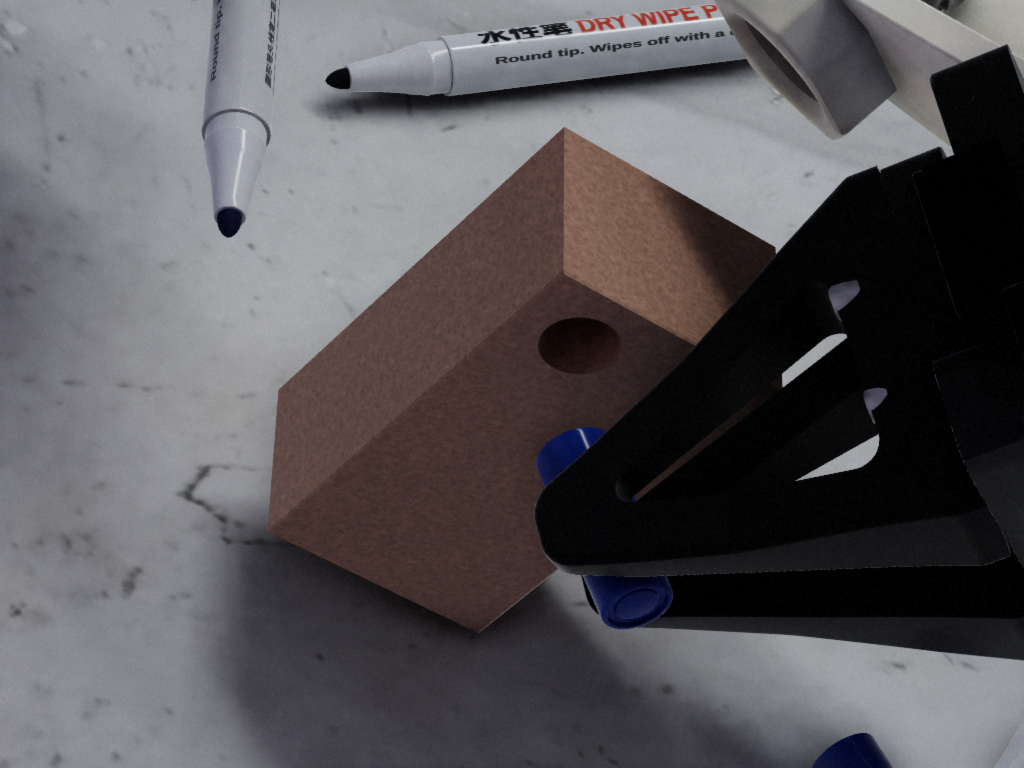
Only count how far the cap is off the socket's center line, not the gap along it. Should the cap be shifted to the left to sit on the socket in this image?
No
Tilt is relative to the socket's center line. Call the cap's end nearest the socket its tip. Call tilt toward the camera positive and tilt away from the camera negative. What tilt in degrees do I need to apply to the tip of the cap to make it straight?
-4°
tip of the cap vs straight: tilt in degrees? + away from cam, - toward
-4°
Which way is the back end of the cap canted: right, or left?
It's canted right.
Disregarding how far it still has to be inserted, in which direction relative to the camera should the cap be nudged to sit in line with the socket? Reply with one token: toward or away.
toward
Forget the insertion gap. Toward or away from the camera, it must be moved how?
Toward the camera
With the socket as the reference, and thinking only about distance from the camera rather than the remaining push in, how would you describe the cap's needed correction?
Closer to the camera
